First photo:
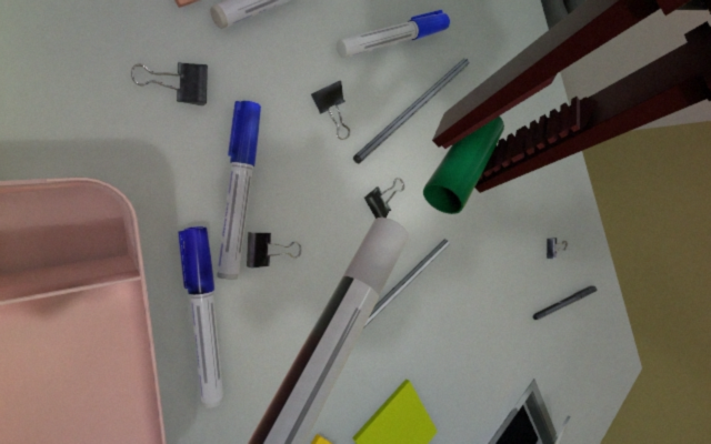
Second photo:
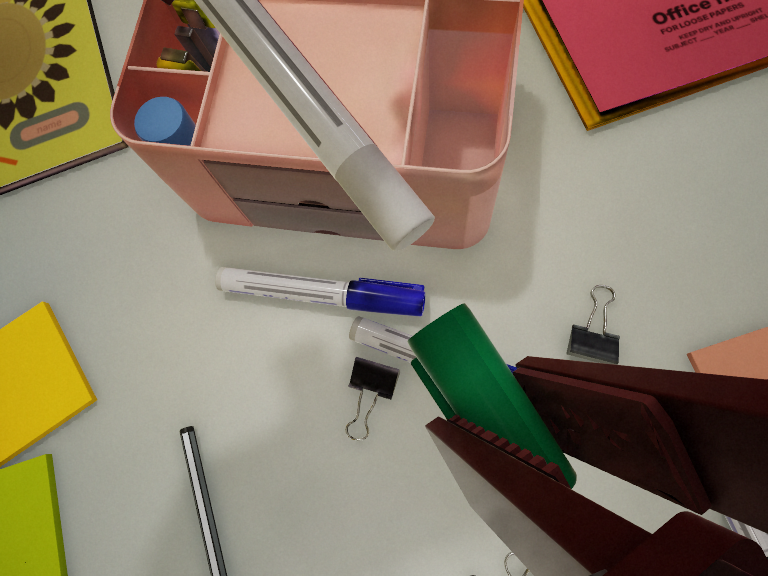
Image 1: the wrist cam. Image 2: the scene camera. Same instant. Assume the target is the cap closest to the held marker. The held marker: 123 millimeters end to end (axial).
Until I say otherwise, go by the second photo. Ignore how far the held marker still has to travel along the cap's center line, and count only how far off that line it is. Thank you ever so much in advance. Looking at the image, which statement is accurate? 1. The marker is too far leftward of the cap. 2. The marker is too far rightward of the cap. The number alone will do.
2
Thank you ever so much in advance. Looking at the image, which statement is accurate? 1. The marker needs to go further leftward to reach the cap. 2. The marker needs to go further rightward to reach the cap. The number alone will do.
1
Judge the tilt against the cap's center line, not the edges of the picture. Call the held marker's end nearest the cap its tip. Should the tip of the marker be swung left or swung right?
It should be swung left.
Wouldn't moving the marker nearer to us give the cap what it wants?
Yes
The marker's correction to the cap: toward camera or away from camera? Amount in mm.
Toward camera, 6.5 mm.
